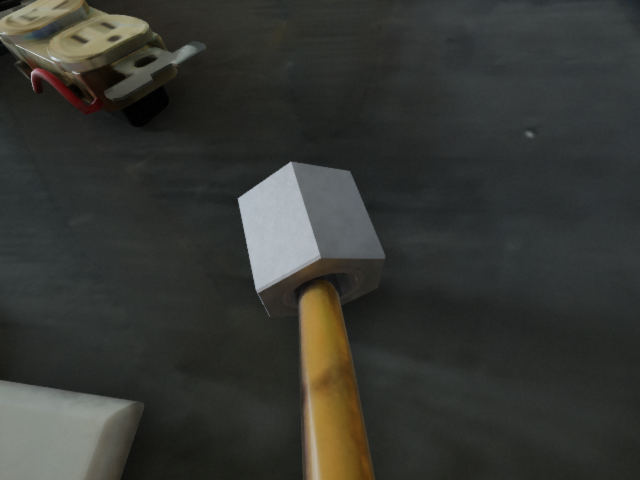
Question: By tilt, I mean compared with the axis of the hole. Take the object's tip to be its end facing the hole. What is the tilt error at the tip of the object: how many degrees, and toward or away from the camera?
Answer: 18.7° away from the camera
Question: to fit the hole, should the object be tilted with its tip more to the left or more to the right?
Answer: left
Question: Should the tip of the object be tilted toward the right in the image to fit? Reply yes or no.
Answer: no
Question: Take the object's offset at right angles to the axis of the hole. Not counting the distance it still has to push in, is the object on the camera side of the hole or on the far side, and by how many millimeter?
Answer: On the camera side, 4.0 mm.
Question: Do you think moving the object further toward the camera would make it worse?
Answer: Yes
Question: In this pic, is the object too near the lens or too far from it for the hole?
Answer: Too near
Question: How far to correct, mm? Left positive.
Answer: -1.2 mm
